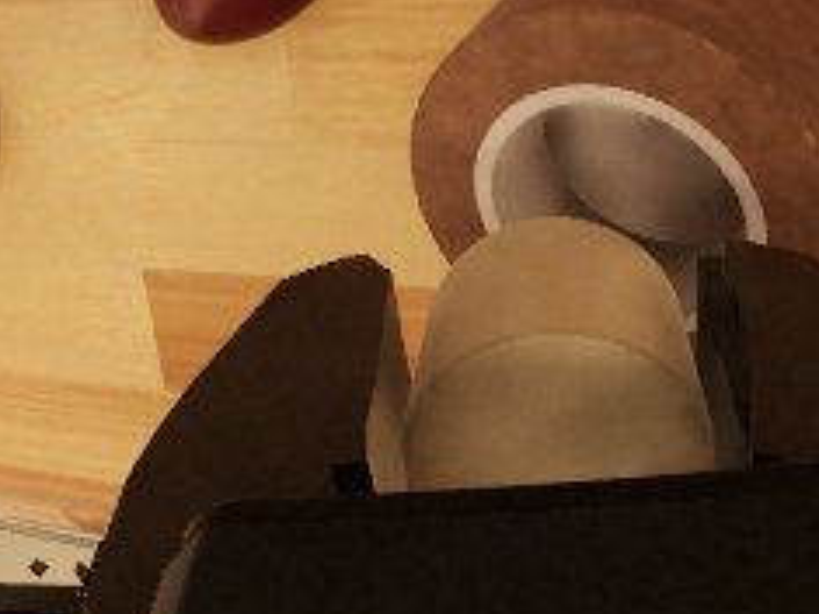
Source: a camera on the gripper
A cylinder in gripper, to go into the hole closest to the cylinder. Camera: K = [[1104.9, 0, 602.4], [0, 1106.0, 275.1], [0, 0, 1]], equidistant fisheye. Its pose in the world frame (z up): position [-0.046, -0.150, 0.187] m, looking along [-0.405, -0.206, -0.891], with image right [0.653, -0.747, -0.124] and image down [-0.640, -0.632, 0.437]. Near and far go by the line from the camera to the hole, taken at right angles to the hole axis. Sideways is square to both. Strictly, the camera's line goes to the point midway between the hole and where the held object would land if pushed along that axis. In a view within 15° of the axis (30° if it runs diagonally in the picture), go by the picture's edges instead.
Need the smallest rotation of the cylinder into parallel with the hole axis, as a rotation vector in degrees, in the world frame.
[-5, -29, -2]
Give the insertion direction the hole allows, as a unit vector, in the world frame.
[0.33, 0.00, -0.94]
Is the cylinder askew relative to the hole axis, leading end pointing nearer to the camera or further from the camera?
Further
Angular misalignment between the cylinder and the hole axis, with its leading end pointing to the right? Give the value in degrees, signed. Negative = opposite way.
-12
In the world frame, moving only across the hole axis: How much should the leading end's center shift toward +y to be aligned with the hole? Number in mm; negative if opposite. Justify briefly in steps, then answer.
Move to the right ≈ -0.3 mm, along [0.26, -0.96, 0.09]
Move further from the camera ≈ -0.5 mm, along [-0.91, -0.27, -0.32]
y: -0.3 × -0.96 + -0.5 × -0.27 = 0.4 mm
So: 0.4
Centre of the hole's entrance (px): (615, 219)
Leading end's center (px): (555, 335)
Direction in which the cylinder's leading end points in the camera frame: [-0.05, -0.38, 0.93]
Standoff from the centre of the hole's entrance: 21.3 mm
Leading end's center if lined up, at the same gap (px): (553, 331)
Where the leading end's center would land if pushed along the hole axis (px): (616, 223)
